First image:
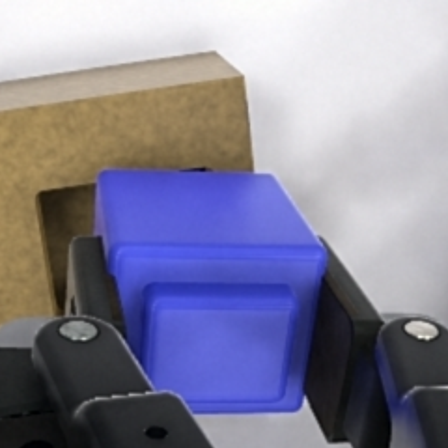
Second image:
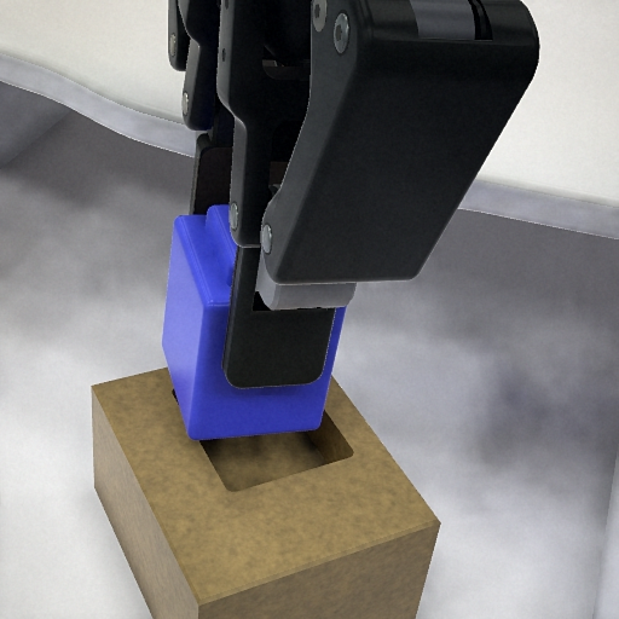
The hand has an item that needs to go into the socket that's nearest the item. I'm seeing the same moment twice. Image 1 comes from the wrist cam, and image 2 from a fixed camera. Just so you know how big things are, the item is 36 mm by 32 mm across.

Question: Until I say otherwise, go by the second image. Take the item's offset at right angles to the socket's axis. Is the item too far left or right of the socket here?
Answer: left
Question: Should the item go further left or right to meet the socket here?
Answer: right
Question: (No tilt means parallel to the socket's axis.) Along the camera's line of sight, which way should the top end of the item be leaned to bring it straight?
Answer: Toward the camera
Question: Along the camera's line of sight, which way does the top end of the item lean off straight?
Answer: Away from the camera
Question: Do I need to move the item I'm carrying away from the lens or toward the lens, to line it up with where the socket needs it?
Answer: I need to move it toward the lens.
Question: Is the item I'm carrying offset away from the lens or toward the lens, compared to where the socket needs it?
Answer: It's offset away from the lens.
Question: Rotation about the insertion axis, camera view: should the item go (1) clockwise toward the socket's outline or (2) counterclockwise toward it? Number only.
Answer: 2
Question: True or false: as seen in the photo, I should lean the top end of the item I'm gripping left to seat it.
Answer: True
